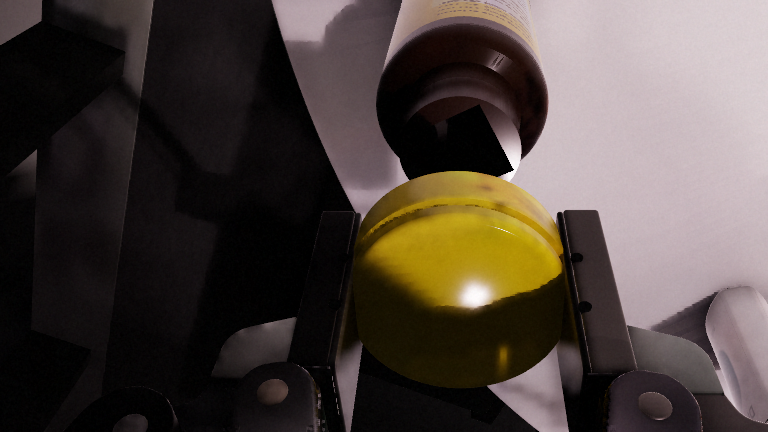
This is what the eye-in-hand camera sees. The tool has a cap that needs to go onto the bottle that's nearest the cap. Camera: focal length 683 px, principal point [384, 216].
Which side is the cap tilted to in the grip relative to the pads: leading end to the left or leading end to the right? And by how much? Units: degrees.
0°

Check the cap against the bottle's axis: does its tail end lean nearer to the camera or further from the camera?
nearer

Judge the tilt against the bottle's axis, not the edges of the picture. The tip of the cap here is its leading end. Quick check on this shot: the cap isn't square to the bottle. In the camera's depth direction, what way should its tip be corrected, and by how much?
Toward the camera, 2°

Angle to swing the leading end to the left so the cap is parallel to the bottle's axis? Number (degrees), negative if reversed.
-1

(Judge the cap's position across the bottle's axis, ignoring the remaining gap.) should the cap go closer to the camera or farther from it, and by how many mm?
farther from the camera, 5.2 mm
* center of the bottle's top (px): [459, 152]
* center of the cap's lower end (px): [456, 263]
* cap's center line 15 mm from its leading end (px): [456, 314]
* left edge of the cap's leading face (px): [353, 259]
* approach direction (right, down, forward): [0.11, -0.57, 0.82]
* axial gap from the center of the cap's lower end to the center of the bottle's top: 52.4 mm
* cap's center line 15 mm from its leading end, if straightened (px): [455, 317]
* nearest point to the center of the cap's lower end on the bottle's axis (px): [453, 283]
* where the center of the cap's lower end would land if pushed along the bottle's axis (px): [461, 134]
